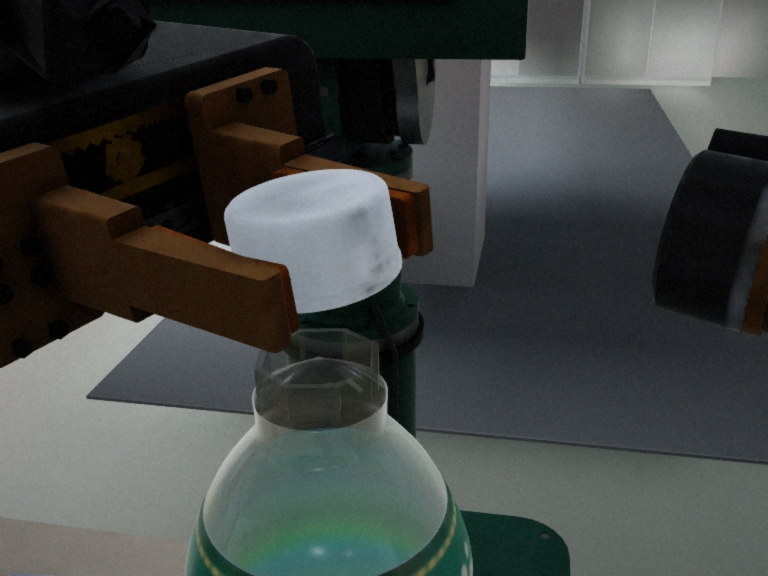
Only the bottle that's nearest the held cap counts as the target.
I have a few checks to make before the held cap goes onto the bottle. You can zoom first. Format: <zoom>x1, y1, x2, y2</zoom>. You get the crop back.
<zoom>180, 160, 500, 480</zoom>
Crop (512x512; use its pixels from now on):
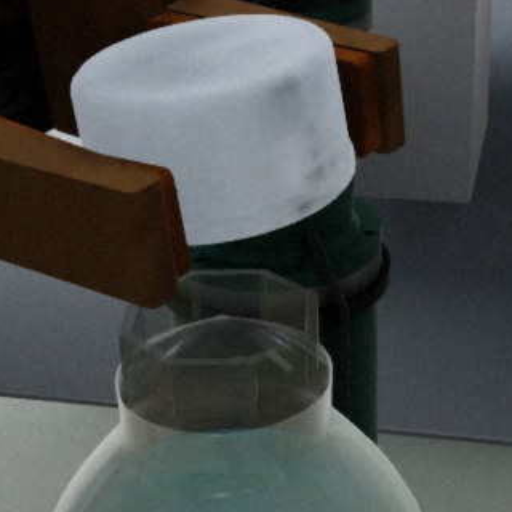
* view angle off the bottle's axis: 61 degrees
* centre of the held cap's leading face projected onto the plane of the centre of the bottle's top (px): (232, 316)
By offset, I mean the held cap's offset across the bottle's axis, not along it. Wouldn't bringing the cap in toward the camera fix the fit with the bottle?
No
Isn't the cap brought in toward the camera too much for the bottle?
Yes
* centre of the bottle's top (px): (221, 313)
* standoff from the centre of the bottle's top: 17.2 mm
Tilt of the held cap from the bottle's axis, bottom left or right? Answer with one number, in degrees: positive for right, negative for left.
7
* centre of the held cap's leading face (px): (225, 185)
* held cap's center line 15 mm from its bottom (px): (201, 62)
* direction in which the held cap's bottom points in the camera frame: [0.14, 0.89, 0.43]
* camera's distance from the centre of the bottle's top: 15.4 cm
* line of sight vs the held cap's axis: 66 degrees
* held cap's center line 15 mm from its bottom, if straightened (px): (218, 60)
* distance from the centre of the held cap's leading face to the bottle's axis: 1.6 mm
